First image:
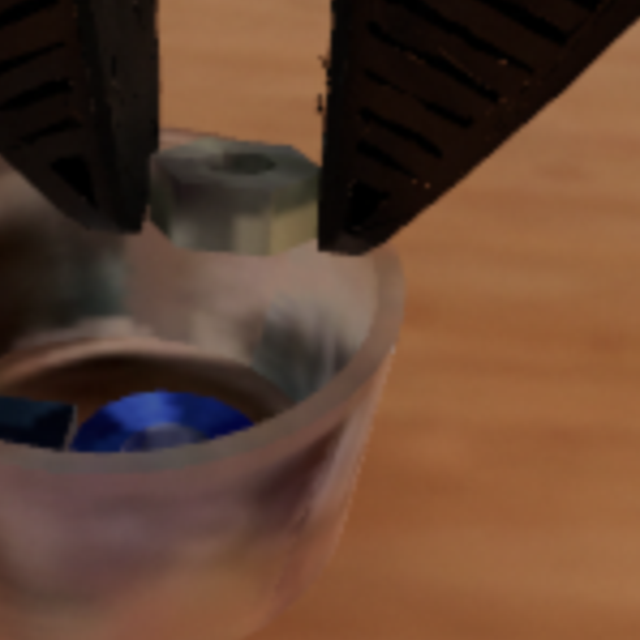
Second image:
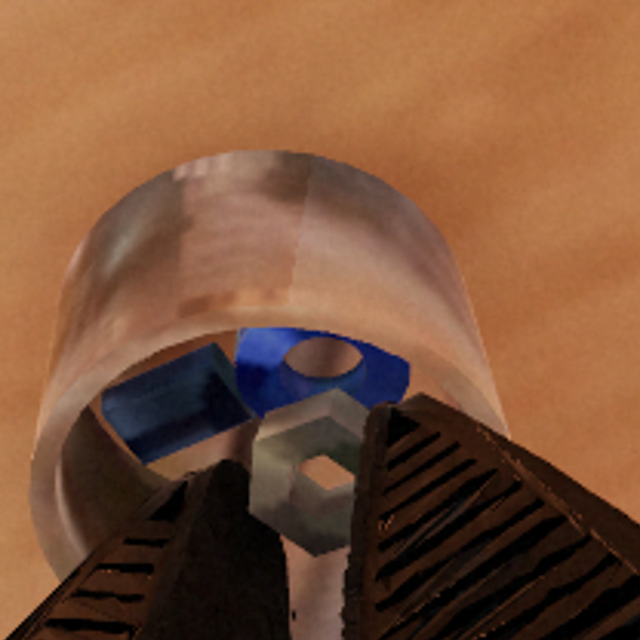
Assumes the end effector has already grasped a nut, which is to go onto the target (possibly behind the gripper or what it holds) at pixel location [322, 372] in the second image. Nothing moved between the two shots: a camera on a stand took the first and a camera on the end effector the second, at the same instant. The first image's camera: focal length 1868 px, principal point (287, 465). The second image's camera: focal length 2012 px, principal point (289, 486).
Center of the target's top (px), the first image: (169, 456)
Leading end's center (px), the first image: (234, 227)
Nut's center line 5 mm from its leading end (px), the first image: (237, 162)
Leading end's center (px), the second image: (330, 458)
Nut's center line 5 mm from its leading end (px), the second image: (320, 487)
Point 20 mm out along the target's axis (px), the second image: (320, 524)
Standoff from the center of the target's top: 19 mm
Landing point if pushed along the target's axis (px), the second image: (331, 316)
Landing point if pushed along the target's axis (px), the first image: (225, 418)

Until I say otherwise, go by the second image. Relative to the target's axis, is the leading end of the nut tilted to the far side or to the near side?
Far side

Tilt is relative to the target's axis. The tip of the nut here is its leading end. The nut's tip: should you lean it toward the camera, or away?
toward

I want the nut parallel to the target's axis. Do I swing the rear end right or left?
Right

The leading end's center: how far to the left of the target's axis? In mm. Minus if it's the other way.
-1

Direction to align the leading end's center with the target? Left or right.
Left

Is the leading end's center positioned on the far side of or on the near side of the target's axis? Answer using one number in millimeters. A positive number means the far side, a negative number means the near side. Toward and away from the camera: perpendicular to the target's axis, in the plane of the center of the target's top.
-6

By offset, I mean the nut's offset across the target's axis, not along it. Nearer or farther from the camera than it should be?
nearer

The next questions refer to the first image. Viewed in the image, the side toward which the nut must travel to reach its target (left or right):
Left

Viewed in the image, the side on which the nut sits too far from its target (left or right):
Right
